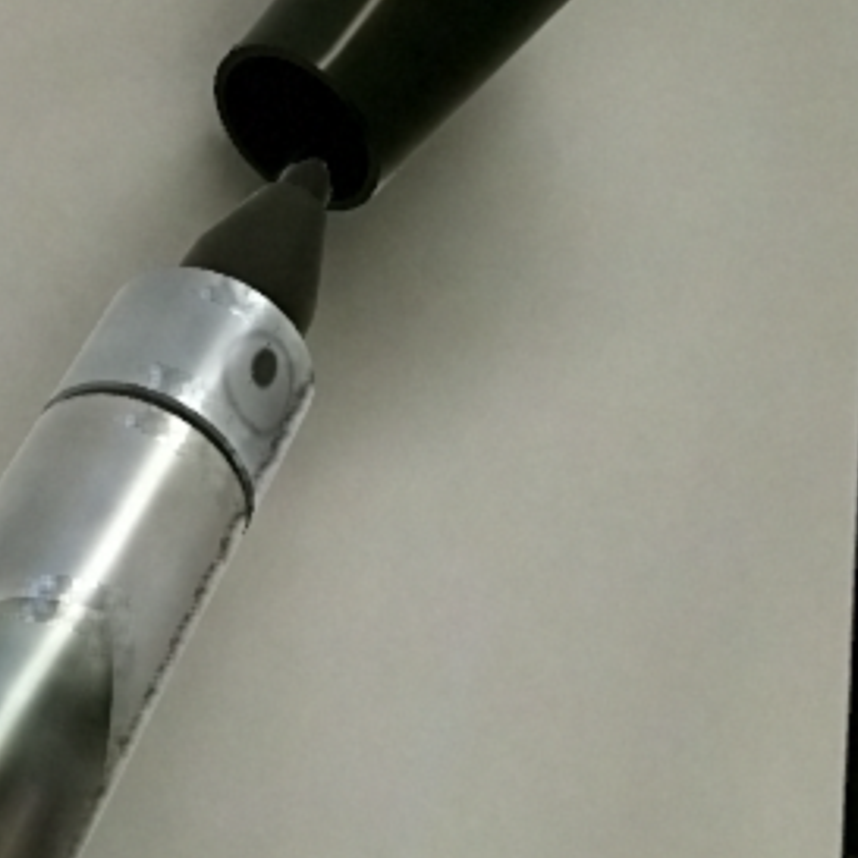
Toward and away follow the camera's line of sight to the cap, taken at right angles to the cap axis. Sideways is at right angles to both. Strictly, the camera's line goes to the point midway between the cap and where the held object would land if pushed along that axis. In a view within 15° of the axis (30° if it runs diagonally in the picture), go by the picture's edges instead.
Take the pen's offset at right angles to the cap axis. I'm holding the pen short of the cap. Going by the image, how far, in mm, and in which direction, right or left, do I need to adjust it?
3.1 mm, left

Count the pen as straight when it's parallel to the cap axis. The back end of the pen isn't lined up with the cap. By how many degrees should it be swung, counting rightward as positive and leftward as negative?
-8°

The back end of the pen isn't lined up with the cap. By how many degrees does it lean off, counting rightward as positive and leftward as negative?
+8°

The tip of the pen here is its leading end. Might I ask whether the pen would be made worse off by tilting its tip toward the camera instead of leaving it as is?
No

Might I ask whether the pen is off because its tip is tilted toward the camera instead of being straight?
No
